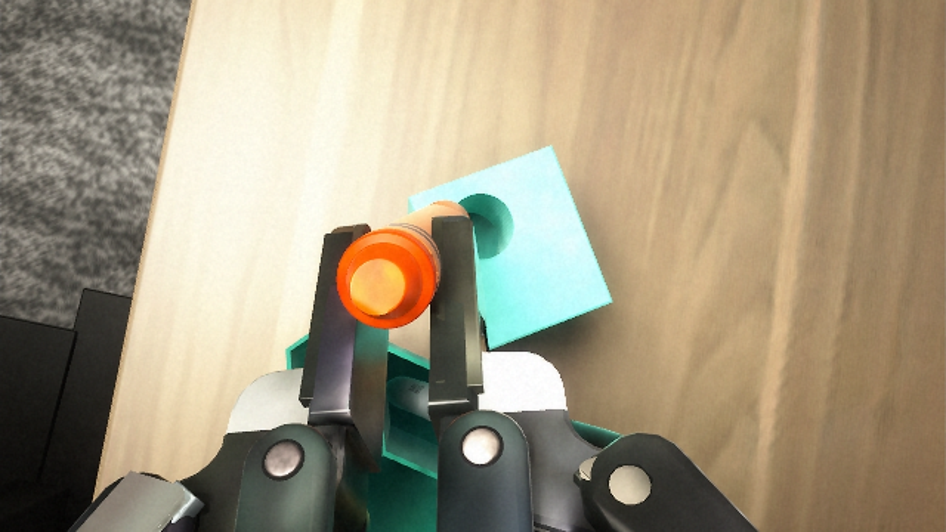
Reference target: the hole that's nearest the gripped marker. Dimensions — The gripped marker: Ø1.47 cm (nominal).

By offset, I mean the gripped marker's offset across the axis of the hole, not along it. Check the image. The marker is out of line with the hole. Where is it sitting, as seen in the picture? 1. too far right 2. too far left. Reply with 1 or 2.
2

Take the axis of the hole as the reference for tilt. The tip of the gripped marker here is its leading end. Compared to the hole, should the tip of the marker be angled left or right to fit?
Left.

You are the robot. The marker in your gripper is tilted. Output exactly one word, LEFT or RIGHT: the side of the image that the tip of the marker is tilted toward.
RIGHT

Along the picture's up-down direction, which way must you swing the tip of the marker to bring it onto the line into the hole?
Downward

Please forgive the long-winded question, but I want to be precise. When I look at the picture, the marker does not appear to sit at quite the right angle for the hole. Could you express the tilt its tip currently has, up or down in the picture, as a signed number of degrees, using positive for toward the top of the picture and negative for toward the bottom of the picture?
+12°
